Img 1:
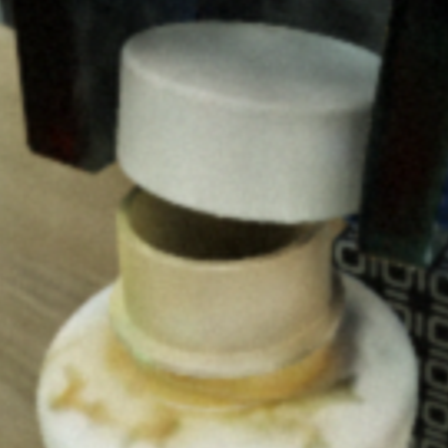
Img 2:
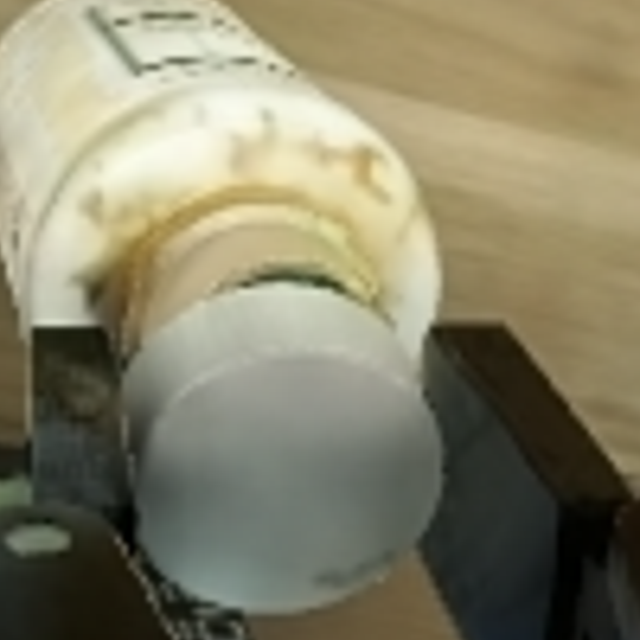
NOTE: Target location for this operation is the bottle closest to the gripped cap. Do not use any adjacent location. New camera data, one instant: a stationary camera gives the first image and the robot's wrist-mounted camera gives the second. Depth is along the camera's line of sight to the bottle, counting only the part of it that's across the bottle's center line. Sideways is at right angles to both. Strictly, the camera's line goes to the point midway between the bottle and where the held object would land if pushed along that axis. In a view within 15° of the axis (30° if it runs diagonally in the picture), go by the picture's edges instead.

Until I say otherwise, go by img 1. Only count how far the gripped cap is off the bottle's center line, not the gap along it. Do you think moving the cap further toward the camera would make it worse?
No
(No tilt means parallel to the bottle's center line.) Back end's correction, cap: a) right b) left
b
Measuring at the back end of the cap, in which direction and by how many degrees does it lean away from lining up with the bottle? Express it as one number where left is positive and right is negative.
-6.6°
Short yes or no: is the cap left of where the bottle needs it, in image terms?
No
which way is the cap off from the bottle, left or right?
right
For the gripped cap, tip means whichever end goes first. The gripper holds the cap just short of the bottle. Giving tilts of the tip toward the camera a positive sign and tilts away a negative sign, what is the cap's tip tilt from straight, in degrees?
+5.9°
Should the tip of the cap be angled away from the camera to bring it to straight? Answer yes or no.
yes
